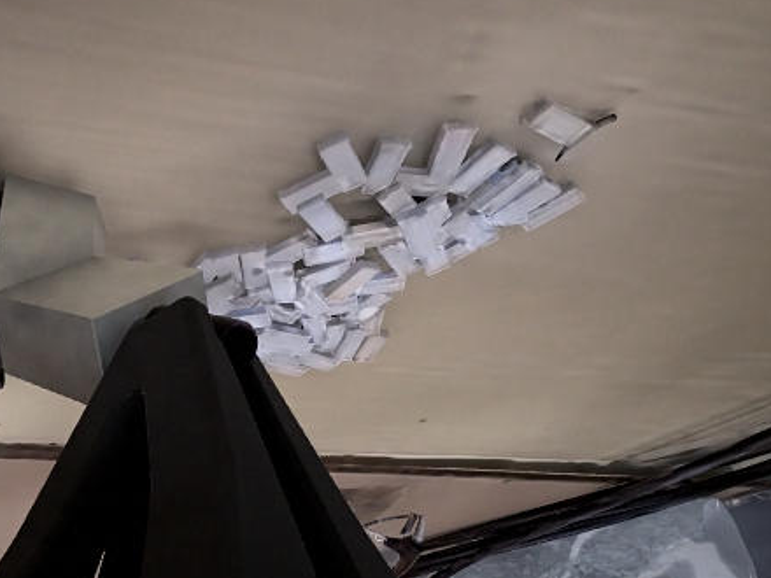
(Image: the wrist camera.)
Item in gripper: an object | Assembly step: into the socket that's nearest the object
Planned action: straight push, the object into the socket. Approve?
Not yet. Swing the object's tail end 13° farther from the camera, pivoting on its leading end. Move the object 3.3 mm down in the image. Then push it straight in.
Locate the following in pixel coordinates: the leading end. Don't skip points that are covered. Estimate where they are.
[161, 325]
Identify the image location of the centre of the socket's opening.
[144, 342]
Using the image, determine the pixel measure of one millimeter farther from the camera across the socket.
4.5
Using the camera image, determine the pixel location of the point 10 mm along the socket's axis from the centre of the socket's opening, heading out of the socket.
[189, 353]
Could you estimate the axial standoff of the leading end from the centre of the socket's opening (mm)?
2.7
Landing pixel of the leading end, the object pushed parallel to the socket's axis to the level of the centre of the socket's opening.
[149, 322]
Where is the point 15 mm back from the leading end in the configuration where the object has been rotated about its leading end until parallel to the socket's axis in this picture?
[234, 340]
